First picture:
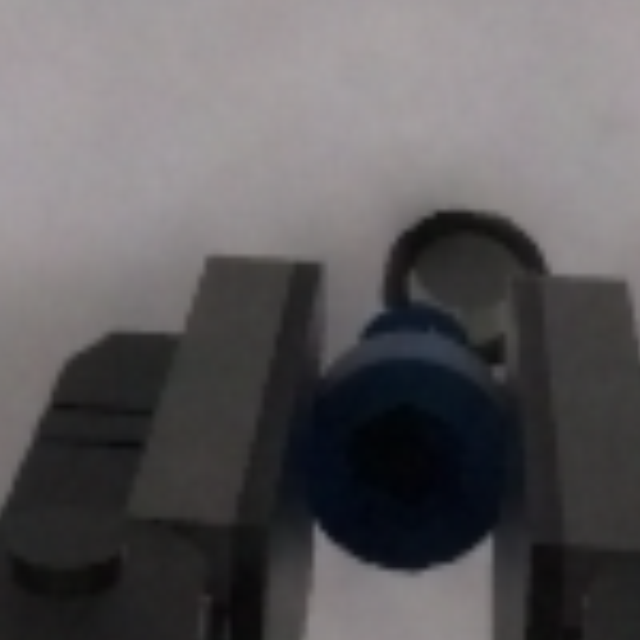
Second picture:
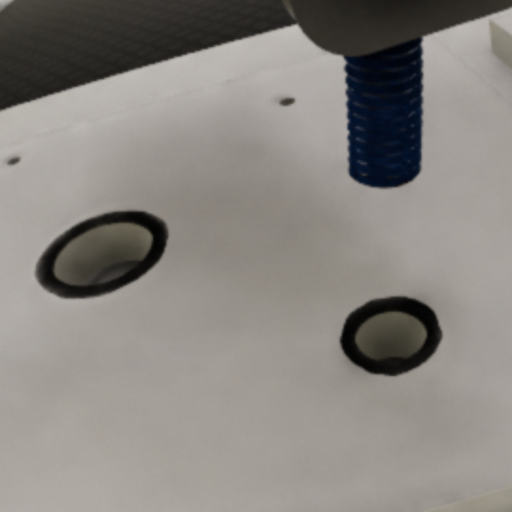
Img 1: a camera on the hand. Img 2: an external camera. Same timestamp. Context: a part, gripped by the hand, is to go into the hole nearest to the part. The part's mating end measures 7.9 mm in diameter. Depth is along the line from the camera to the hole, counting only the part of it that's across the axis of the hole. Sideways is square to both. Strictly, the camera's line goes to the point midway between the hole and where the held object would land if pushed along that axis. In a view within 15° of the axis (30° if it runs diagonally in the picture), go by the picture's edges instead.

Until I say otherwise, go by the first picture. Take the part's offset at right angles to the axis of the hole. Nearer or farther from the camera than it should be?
nearer

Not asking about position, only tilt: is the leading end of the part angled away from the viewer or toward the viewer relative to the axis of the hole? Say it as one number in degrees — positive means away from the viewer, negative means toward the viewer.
7

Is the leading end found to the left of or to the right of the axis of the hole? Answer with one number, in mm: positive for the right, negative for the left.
-3

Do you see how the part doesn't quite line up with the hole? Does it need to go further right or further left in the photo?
It needs to go further right.

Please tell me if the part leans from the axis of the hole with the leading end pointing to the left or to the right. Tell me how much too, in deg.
1 degree left
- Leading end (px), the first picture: (414, 359)
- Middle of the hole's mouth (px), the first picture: (467, 290)
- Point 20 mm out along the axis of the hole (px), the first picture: (461, 381)
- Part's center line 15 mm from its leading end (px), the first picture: (410, 412)
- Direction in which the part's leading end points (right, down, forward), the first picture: [0.03, -0.06, 1.00]
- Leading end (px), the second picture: (384, 168)
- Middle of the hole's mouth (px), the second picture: (390, 333)
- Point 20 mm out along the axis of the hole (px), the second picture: (380, 193)
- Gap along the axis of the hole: 21 mm
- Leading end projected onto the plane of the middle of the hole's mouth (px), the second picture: (395, 312)
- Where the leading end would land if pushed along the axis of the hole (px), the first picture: (424, 268)

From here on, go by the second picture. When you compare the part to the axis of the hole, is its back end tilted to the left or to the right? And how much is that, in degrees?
7 degrees right

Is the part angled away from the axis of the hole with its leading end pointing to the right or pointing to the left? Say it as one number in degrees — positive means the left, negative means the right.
7
